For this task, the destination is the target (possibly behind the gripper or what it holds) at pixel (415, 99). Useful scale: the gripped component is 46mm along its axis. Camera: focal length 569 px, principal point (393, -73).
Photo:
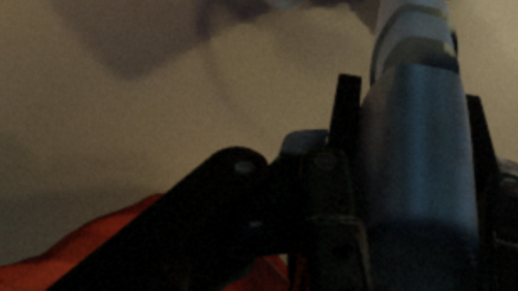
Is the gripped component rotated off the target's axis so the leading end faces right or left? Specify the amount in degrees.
3° right
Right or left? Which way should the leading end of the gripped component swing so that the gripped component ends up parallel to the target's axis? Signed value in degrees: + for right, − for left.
-3
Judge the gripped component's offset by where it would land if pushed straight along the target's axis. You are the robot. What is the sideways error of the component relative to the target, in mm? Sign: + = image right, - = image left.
-2 mm
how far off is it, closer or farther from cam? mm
farther, 1 mm
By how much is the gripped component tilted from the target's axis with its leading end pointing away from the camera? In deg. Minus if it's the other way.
-22
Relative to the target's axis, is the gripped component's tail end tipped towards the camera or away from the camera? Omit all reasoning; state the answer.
away
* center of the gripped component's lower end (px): (410, 122)
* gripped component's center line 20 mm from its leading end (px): (409, 184)
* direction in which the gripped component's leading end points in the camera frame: [0.04, -0.50, 0.86]
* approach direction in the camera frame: [0.01, -0.13, 0.99]
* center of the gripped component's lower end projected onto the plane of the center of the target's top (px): (409, 104)
